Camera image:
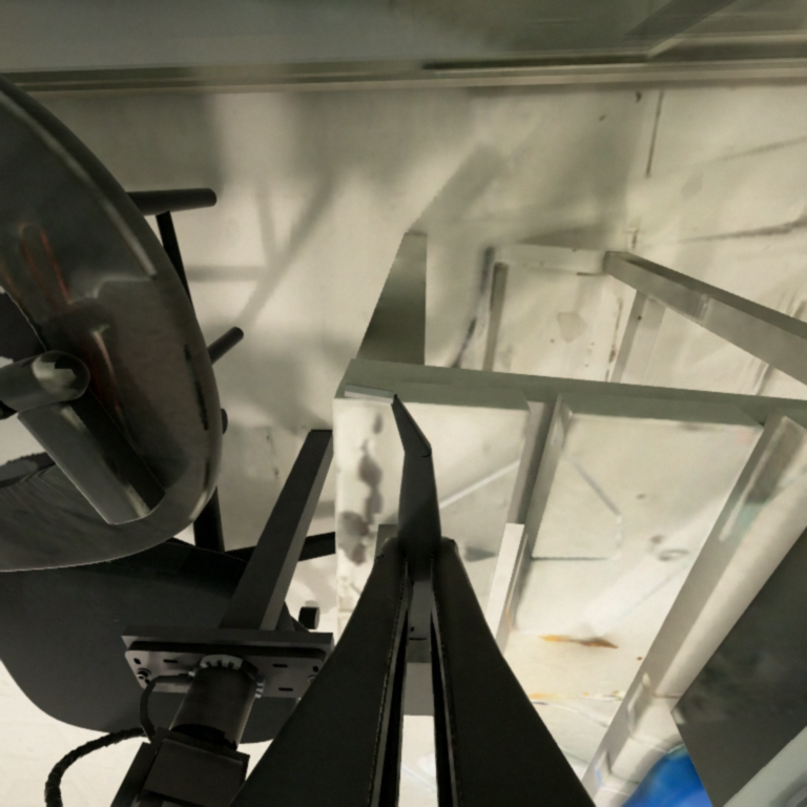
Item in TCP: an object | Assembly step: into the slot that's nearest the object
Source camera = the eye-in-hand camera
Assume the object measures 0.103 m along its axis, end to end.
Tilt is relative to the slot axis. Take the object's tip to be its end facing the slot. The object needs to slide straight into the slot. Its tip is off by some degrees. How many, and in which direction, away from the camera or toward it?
17 degrees, away from the camera.

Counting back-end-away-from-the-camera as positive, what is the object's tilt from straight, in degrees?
-17 degrees

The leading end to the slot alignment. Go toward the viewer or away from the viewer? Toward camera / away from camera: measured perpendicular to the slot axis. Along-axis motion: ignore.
Away

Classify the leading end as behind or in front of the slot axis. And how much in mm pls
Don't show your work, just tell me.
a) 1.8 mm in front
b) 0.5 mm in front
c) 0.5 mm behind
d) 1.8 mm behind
a

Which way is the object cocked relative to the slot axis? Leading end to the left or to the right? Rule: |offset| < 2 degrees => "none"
none

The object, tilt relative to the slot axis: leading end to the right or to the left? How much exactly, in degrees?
Right, 1 degree
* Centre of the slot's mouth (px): [412, 634]
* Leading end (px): [420, 634]
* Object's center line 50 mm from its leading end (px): [418, 559]
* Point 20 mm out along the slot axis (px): [411, 591]
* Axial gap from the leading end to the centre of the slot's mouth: 2.8 mm
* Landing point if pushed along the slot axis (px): [420, 640]
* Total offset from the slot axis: 3.0 mm
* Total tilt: 17 degrees
